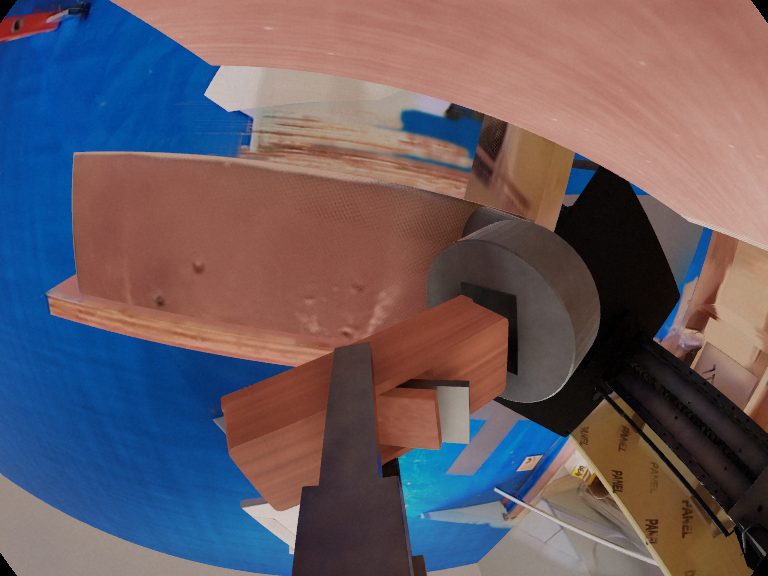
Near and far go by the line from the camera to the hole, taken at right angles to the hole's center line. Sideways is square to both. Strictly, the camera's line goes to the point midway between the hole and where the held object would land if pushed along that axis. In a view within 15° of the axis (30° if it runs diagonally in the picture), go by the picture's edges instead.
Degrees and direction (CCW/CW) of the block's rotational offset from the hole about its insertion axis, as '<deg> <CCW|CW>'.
2 CW

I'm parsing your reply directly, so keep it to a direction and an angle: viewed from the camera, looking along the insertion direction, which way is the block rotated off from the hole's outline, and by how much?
clockwise 2°

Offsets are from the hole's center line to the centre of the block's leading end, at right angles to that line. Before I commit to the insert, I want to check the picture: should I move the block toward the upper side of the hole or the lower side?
Move it toward the upper side in the picture.

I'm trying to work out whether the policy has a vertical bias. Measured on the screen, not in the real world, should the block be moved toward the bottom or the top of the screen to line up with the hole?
Top

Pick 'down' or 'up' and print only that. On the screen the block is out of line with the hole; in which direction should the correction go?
up

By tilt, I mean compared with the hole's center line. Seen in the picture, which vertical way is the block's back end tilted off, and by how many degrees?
Up, 8°

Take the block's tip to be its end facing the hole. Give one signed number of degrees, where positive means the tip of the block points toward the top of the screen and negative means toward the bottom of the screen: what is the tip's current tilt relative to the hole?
-8

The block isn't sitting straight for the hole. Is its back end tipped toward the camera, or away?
Away

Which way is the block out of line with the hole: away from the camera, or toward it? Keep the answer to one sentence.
It is out of line away from the camera.
